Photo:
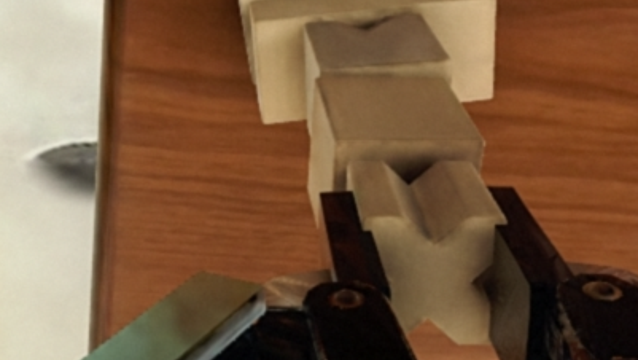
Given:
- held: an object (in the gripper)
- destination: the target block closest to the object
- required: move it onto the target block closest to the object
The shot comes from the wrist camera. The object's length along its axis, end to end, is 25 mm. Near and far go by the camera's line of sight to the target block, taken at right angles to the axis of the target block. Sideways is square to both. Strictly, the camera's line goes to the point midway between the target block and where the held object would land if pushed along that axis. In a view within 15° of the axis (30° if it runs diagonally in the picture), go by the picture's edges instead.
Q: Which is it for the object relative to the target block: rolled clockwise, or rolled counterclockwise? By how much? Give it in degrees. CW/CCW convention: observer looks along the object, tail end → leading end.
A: Counterclockwise, 1°
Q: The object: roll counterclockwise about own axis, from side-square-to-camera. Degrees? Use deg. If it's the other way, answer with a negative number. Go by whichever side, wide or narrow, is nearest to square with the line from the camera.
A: -23
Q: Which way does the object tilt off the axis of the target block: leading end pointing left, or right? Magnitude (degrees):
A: 0°
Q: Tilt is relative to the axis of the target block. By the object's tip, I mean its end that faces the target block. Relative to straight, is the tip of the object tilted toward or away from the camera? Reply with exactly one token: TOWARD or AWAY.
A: AWAY
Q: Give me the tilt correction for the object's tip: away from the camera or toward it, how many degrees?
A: Toward the camera, 9°
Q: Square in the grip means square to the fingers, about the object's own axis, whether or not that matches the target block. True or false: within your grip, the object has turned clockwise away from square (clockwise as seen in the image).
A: True
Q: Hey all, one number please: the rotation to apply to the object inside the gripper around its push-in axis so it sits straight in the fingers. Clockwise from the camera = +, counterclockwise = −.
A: -2°
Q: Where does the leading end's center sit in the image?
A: (406, 218)
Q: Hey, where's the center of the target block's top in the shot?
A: (404, 205)
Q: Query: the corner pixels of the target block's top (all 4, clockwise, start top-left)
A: (335, 141), (487, 140), (467, 265), (325, 268)
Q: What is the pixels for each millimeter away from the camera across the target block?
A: 4.3
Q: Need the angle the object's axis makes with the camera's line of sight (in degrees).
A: 27°
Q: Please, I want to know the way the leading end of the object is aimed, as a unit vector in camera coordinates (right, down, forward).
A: [-0.01, -0.30, 0.95]
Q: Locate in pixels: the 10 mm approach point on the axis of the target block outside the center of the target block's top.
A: (416, 234)
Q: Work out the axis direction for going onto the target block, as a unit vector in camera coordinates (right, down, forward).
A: [-0.08, -0.43, 0.90]
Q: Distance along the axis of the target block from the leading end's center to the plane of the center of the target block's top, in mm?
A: 4 mm
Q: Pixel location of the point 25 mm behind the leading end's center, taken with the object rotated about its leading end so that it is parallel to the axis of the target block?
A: (439, 299)
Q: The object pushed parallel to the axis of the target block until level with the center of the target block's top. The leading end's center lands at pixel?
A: (401, 206)
